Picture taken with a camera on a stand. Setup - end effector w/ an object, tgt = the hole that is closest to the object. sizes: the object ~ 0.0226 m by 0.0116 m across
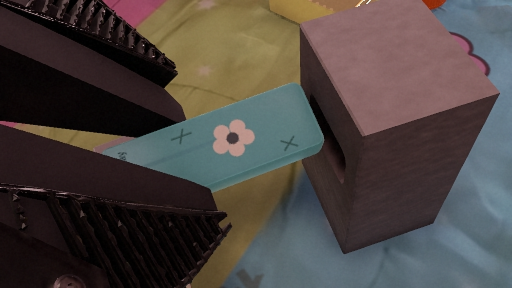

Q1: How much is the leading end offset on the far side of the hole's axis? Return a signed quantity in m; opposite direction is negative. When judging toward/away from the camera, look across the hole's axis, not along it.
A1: +0.003
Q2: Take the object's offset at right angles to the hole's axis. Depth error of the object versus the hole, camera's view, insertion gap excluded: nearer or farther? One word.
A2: farther
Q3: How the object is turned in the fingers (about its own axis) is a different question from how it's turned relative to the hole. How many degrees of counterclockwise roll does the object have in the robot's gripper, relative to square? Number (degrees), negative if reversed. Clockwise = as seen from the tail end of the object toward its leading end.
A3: -15
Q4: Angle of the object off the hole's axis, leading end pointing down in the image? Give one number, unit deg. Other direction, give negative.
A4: -3
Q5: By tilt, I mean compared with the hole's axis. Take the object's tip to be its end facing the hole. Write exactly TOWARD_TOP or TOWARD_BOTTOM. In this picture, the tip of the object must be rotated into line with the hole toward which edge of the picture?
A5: TOWARD_BOTTOM
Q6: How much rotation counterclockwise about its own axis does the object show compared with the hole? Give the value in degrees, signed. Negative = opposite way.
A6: -19
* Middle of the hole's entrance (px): x=326, y=138
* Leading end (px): x=311, y=115
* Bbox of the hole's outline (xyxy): [309, 88, 346, 188]
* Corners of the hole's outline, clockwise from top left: x=310, y=88, x=346, y=158, x=342, y=188, x=309, y=121
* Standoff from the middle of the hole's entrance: 0.002 m
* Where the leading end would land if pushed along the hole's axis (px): x=316, y=113
